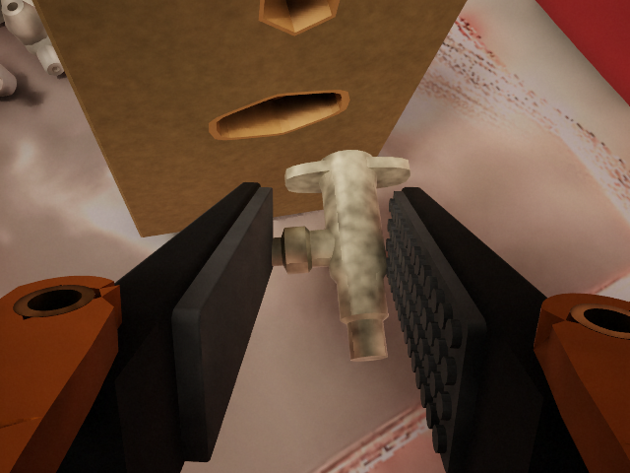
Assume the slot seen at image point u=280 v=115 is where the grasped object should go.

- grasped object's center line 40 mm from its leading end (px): (364, 316)
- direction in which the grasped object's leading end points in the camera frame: [-0.08, -0.92, 0.37]
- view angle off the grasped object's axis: 60°

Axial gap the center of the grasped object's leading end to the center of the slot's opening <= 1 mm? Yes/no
no
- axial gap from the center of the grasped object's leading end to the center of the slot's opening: 15.7 mm
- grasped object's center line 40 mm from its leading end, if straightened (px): (390, 313)
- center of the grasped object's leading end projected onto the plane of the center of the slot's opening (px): (331, 115)
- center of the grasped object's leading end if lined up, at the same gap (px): (293, 168)

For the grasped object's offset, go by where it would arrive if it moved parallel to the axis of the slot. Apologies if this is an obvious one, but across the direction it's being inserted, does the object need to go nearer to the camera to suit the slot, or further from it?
nearer

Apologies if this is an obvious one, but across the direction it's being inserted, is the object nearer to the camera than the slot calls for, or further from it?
further
